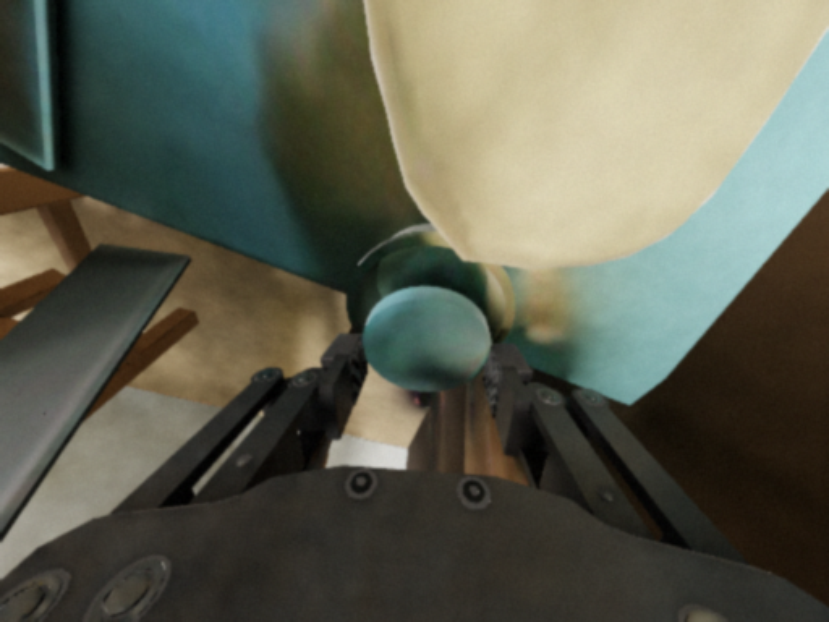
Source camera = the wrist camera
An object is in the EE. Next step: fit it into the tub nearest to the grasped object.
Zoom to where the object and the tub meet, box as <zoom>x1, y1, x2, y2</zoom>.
<zoom>260, 180, 530, 450</zoom>
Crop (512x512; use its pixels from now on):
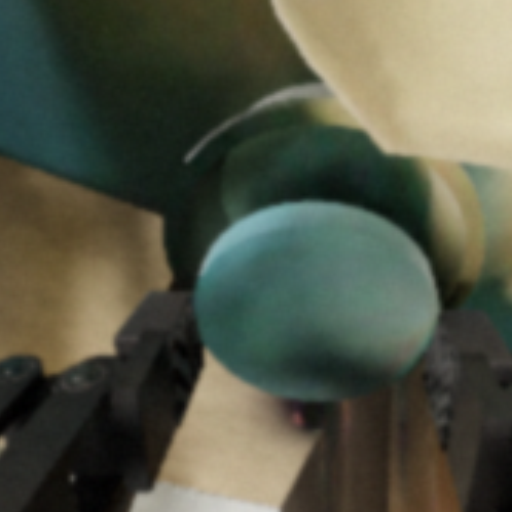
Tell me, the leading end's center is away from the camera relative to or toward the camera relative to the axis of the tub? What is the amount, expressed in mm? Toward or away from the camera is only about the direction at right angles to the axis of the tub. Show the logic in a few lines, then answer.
Leading end at (315, 291), tub at (319, 257)
Gap along the axis ≈ 17.3 mm
Pushed straight in, it lands at (320, 239)
Its miss has a component of 17.8 px toward the camera
Scale that way ≈ 3.59 px/mm
Offset = 17.8 / 3.59 = 5.0 mm
Answer: 5.0 mm toward
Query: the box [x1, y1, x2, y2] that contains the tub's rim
[181, 124, 465, 353]
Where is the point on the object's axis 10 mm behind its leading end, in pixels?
(313, 329)
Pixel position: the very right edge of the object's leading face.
(428, 299)
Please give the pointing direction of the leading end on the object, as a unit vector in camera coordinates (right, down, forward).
[0.07, -0.62, 0.78]
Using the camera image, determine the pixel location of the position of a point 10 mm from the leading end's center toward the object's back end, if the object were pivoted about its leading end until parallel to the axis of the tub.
(312, 328)
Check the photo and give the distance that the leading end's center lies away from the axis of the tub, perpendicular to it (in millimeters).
5.0
